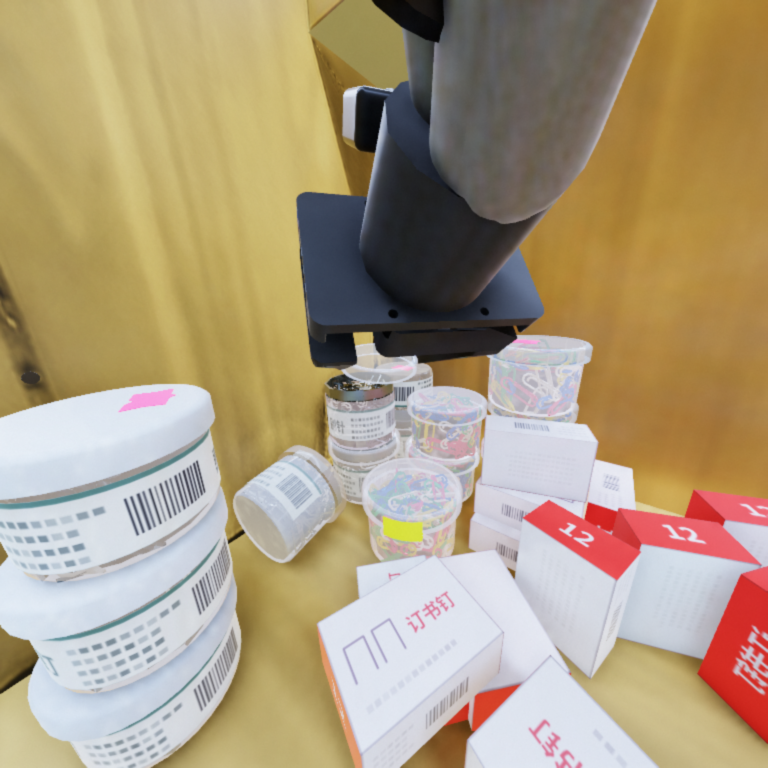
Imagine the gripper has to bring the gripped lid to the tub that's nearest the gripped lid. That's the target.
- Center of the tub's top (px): (359,380)
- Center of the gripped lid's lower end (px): (379,366)
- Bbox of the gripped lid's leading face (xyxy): [341, 353, 416, 383]
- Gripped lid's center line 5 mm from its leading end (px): (379,360)
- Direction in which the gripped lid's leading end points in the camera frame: [-0.04, 0.89, 0.45]
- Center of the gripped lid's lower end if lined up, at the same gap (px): (358,370)
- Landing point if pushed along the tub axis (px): (379,376)
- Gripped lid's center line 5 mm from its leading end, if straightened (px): (378,360)
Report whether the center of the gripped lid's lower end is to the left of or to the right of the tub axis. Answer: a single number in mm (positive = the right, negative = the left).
14.8
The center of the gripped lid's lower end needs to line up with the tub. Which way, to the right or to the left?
Left
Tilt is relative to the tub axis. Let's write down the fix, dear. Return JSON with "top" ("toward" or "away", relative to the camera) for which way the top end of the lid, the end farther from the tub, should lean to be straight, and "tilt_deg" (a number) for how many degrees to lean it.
{"top": "away", "tilt_deg": 9.7}
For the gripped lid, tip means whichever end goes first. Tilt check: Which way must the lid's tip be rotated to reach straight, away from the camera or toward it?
The tip must be rotated 9.7° toward the camera.
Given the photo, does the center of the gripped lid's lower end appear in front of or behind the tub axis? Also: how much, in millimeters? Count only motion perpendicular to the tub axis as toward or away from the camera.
Unclear from this view: probably between 0.0 mm and 11.0 mm behind. A closer look or another angle would help.
